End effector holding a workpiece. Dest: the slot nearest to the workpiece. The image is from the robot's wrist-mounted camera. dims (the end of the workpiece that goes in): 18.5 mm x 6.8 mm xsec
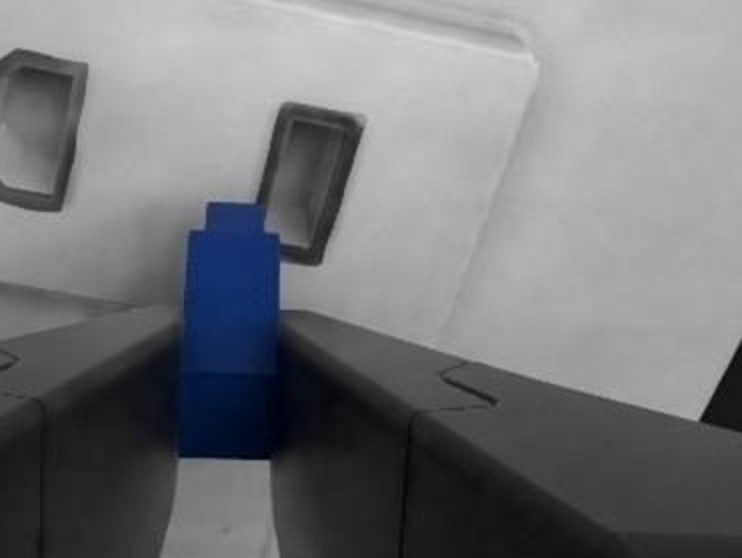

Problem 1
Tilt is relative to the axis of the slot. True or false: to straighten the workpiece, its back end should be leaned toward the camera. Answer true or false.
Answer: false
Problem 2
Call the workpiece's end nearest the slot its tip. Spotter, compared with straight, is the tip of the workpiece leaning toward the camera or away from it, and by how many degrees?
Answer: Away from the camera, 6°
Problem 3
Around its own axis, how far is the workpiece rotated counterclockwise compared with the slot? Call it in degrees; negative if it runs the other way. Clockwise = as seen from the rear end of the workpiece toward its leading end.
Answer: 10
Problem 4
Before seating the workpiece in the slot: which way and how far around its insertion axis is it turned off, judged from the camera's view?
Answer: counterclockwise 10°
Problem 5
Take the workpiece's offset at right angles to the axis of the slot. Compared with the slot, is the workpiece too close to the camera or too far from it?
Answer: Too far
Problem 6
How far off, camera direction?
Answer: 4.8 mm too far from the camera.
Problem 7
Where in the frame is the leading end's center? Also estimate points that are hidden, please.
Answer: [232, 270]
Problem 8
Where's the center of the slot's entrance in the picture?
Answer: [302, 187]
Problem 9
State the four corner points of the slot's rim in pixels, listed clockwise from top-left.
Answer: [292, 118], [348, 130], [311, 252], [258, 242]
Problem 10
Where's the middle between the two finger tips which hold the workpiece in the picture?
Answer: [239, 341]
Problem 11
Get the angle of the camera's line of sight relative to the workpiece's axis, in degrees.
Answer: 31°
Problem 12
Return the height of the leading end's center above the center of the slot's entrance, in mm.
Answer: 10.9 mm
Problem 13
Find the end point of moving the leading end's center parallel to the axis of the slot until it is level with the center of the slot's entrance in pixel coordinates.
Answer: [234, 220]
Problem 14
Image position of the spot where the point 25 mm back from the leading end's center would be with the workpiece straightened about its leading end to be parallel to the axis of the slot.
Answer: [227, 430]
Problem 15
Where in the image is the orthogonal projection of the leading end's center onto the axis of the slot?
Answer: [307, 235]
